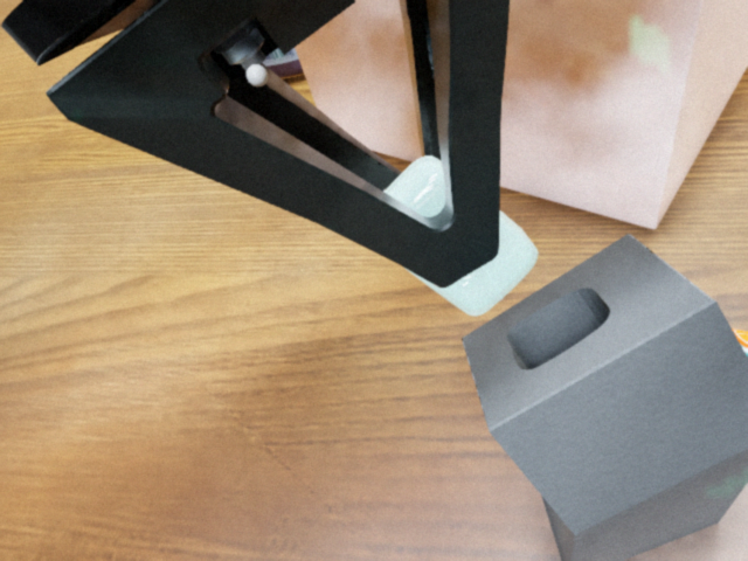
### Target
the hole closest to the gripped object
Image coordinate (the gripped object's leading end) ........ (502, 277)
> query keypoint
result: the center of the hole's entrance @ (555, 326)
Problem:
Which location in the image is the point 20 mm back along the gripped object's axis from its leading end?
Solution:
(447, 232)
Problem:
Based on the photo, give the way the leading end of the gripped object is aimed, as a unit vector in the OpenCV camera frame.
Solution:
[0.74, 0.51, 0.44]
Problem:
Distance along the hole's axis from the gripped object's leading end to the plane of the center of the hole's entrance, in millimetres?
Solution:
12 mm
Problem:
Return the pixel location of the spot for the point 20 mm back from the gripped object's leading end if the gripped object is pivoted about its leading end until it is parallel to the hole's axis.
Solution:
(457, 214)
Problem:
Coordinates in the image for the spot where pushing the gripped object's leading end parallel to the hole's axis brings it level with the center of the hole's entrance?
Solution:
(528, 312)
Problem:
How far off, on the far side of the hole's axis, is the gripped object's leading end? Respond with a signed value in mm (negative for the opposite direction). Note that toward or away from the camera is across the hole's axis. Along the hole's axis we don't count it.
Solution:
12
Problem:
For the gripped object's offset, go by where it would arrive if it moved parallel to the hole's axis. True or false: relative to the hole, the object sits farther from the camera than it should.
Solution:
True
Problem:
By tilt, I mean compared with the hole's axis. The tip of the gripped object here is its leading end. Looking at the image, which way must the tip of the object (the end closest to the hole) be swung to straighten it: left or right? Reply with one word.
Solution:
left
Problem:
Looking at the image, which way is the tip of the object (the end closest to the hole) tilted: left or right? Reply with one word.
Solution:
right
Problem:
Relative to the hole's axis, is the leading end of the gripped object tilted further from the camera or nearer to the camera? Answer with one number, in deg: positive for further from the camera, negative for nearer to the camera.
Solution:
11
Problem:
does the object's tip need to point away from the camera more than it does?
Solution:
no
